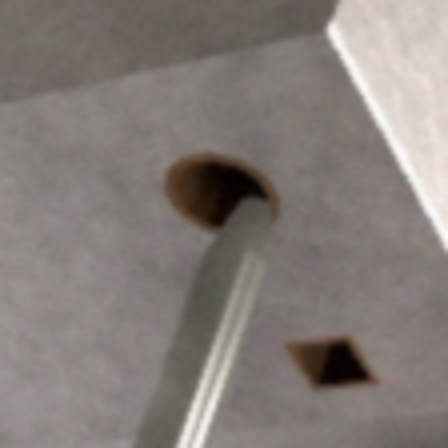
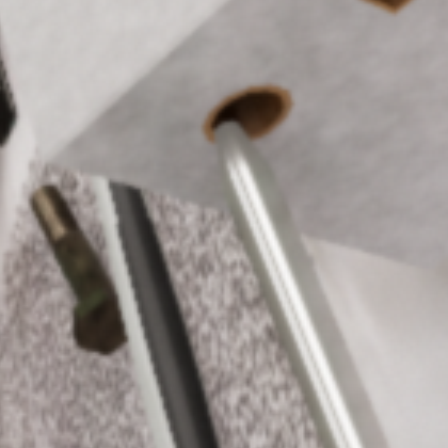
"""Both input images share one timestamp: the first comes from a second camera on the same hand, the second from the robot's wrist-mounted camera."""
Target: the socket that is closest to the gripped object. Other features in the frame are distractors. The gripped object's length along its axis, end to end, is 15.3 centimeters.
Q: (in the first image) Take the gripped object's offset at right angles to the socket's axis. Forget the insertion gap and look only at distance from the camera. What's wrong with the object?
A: Too close to the camera.
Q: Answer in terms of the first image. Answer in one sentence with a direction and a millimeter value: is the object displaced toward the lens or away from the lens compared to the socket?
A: It is displaced 2.8 mm toward the lens.
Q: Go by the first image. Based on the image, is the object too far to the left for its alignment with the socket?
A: No
